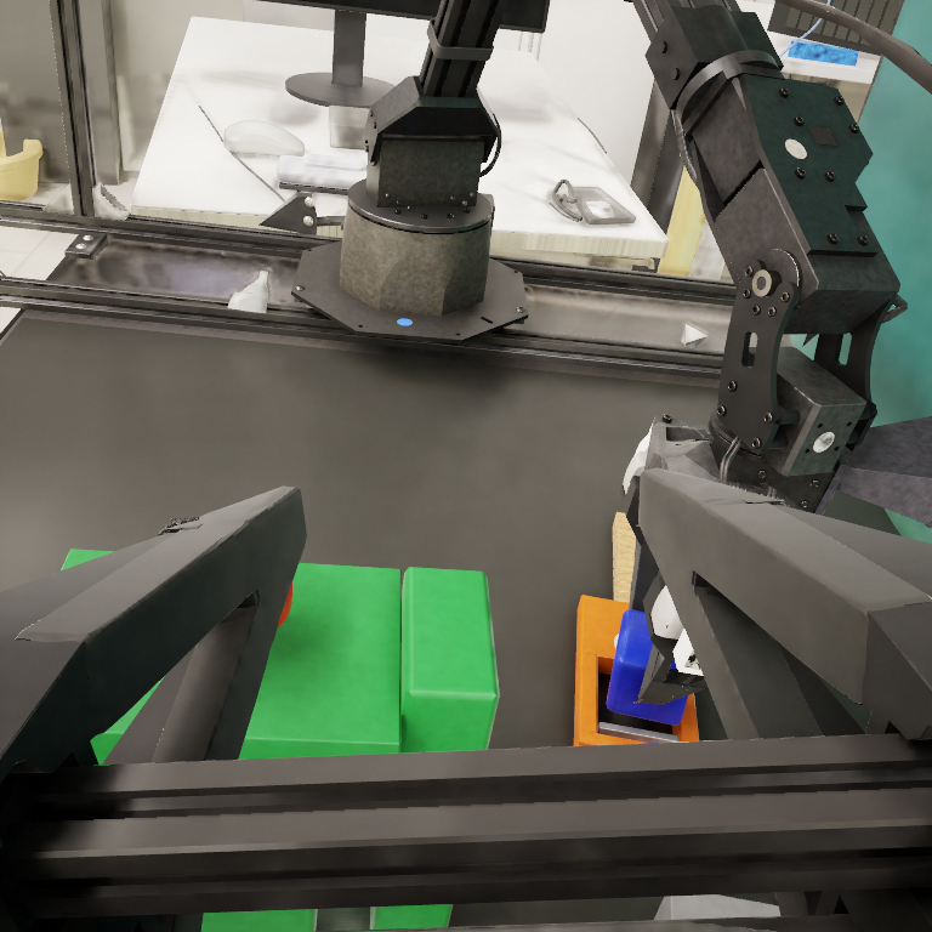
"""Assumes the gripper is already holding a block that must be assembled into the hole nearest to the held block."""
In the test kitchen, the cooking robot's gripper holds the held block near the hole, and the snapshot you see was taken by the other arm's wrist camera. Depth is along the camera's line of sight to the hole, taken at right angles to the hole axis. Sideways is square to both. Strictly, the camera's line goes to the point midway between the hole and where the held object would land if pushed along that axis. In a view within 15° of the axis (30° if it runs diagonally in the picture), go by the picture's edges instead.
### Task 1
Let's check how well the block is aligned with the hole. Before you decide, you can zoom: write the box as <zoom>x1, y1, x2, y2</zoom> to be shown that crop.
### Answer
<zoom>570, 630, 730, 790</zoom>
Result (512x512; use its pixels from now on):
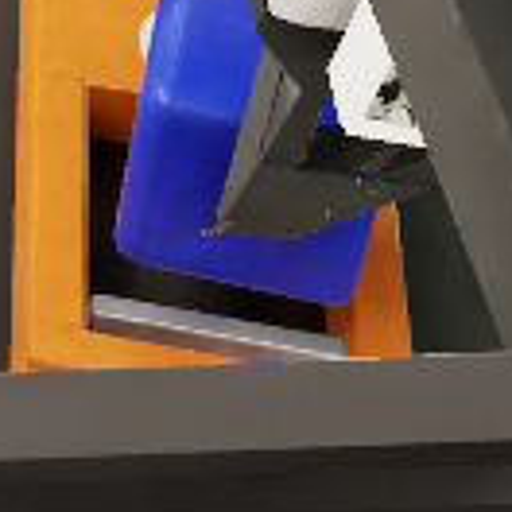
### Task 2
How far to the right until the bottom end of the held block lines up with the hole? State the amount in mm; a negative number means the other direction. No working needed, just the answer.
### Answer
-2.9
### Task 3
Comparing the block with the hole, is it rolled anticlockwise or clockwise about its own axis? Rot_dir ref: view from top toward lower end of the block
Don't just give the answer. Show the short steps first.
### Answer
Across its lower end, its midline runs from (132, 176) to (356, 226)
Matched to the hole, that would run from (131, 188) to (356, 213)
So it's rolled about 8° clockwise
=> clockwise
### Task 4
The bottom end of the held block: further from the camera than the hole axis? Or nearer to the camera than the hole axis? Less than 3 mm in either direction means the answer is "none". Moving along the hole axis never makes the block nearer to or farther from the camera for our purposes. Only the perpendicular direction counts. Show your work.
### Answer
Lower end at (243, 201), hole at (216, 223)
Gap along the axis ≈ 3.4 mm
Pushed straight in, it lands at (238, 214)
Its miss has a component of 16.3 px further from the camera
Scale that way ≈ 4.3 px/mm
Offset = 16.3 / 4.3 = 3.8 mm
=> further
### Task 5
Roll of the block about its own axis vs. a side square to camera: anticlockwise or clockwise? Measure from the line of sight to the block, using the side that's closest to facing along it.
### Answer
anticlockwise
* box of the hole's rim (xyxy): [84, 80, 360, 380]
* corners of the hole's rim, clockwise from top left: (85, 80), (336, 125), (360, 380), (84, 330)
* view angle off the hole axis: 44°
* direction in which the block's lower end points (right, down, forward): [-0.03, 0.82, 0.57]
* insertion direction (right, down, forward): [-0.13, 0.81, 0.57]
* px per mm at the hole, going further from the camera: 4.3
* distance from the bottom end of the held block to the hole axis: 4.8 mm
